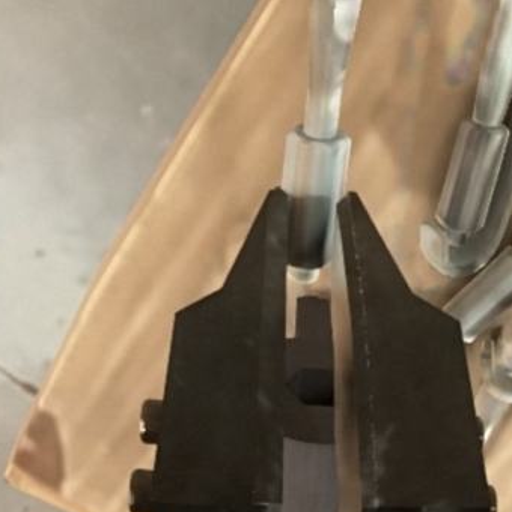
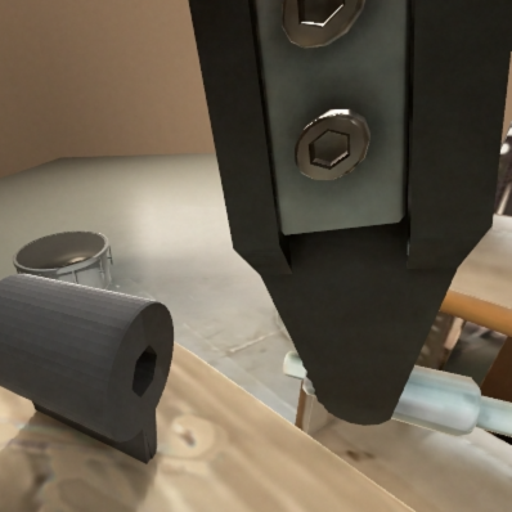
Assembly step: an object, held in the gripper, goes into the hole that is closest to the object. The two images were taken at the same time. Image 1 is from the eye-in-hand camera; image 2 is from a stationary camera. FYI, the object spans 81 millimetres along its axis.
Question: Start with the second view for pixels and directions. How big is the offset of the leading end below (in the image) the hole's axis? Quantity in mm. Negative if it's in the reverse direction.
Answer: -9.2
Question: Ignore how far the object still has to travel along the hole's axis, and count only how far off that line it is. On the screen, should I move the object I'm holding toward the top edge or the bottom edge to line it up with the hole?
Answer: bottom
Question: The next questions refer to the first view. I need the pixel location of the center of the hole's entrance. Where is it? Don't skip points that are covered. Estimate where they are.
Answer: x=320, y=386
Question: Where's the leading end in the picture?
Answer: x=302, y=278
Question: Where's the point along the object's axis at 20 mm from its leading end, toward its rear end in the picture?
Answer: x=317, y=155
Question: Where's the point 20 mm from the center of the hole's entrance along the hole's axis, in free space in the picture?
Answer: x=332, y=285
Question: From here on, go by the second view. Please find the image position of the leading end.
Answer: x=284, y=362
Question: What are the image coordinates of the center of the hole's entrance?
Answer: x=145, y=371
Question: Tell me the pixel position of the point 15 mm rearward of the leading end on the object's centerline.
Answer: x=393, y=389
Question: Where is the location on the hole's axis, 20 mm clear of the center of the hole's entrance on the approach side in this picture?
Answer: x=241, y=403
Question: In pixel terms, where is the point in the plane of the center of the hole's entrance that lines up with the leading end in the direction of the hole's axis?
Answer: x=153, y=329
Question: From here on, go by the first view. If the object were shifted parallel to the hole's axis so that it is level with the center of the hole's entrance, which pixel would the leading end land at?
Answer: x=288, y=413
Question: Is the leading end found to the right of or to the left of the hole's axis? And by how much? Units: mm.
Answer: Left, 4.5 mm
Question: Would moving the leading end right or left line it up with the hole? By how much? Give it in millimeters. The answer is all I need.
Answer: Right, 4.5 mm
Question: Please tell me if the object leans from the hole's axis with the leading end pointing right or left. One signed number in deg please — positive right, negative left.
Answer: -1
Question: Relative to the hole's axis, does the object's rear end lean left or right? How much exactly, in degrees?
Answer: Right, 1°
